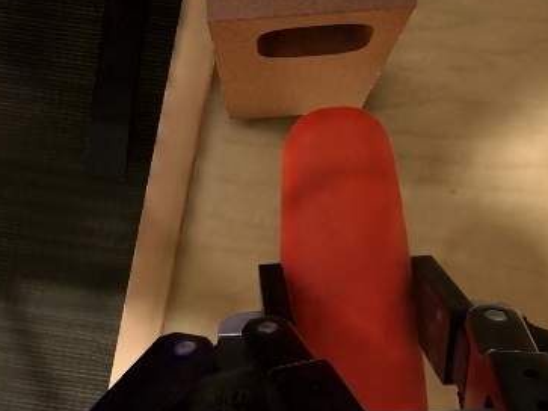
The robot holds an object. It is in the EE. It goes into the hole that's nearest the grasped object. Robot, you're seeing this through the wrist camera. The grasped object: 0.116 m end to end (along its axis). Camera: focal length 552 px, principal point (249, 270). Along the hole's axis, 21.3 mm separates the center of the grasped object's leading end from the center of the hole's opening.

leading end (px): (332, 111)
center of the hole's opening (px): (314, 41)
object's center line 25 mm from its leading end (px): (338, 190)
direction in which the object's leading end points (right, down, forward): [-0.06, -1.00, 0.08]
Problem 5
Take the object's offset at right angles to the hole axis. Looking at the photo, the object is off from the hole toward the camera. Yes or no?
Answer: No
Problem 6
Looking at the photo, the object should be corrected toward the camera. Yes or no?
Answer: Yes
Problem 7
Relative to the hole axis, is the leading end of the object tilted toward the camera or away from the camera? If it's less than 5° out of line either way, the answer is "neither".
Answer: neither
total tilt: 3°
